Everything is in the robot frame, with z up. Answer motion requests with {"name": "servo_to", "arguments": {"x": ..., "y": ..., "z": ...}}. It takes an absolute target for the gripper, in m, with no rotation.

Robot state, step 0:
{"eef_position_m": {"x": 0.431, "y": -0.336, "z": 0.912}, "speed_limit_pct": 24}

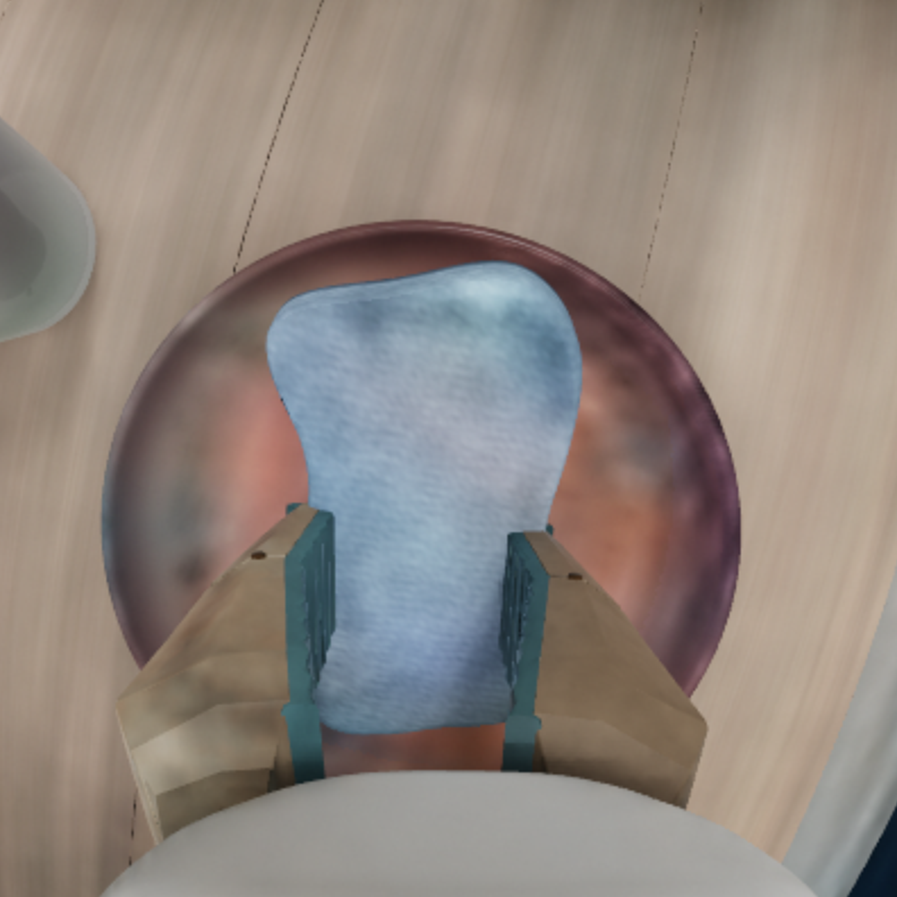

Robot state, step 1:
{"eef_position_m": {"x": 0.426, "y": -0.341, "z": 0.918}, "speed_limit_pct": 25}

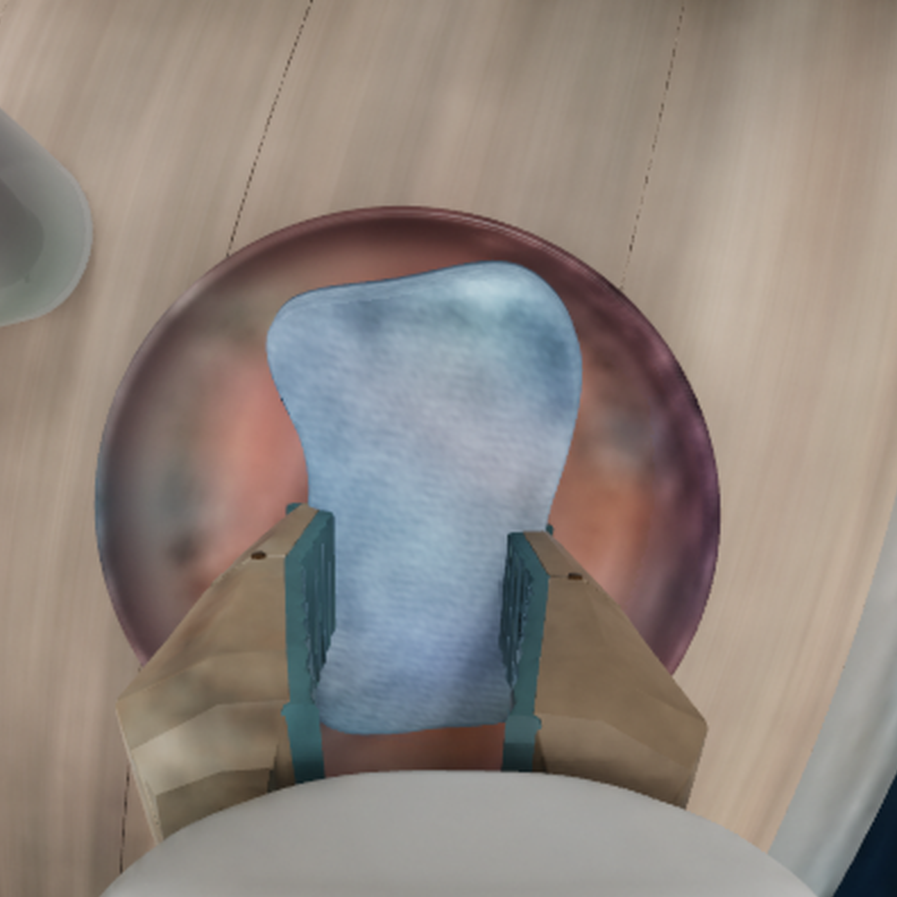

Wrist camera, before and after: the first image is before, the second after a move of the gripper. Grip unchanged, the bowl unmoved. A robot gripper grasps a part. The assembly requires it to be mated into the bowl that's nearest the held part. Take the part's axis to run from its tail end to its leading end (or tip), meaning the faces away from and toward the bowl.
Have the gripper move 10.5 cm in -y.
{"name": "servo_to", "arguments": {"x": 0.426, "y": -0.446, "z": 0.918}}

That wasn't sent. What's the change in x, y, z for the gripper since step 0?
{"x": -0.005, "y": -0.005, "z": 0.006}
